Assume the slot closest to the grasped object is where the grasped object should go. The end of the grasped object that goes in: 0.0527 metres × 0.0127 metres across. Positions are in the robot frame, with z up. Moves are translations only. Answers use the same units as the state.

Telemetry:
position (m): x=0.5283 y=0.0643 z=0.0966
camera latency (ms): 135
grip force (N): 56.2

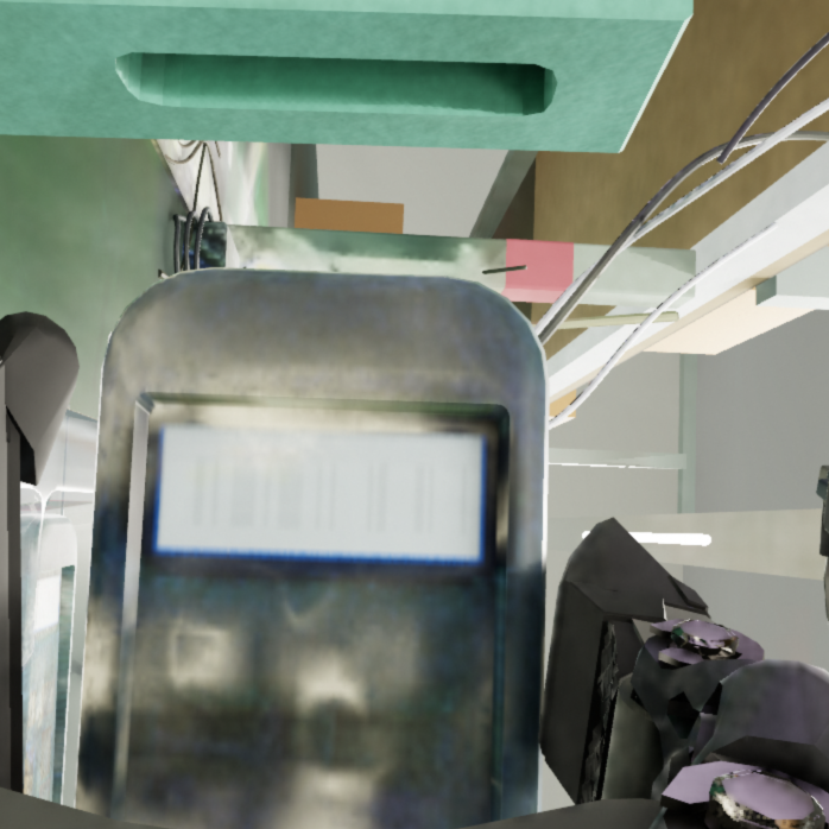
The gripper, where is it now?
x=0.5283 y=0.0643 z=0.0966

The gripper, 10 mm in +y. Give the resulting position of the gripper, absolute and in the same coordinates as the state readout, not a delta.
x=0.5283 y=0.0743 z=0.0966
